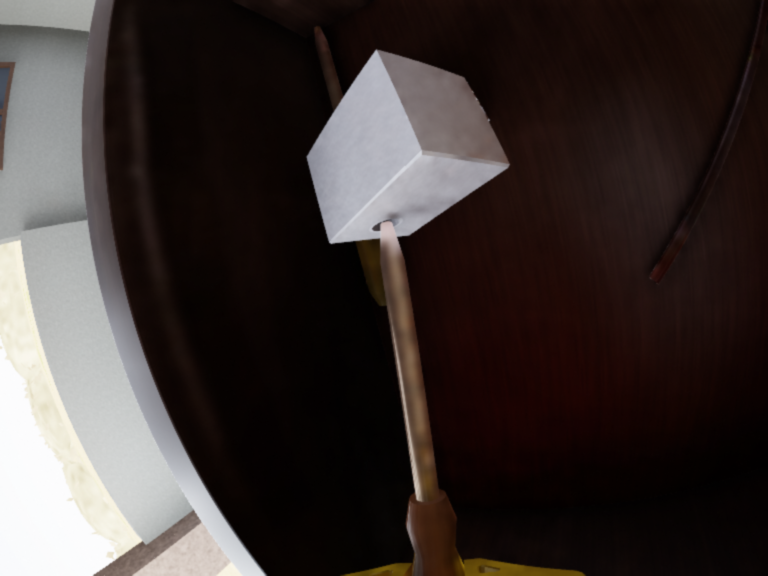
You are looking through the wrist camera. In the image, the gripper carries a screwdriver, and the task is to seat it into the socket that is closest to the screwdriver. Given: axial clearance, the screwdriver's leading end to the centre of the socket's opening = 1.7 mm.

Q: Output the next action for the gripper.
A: Swing the screwdriver's tail end 8° right, pivoting on its leading end. Shift the screwdriver 6.4 mm farther from the camera. Then guide it straight in.
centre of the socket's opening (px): (386, 225)
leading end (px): (386, 223)
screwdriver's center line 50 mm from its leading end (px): (416, 422)
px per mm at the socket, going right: 3.7
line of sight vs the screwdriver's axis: 71°
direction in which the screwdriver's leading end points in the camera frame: [-0.15, -0.98, 0.15]
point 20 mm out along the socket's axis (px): (408, 294)
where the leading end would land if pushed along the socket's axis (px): (384, 217)
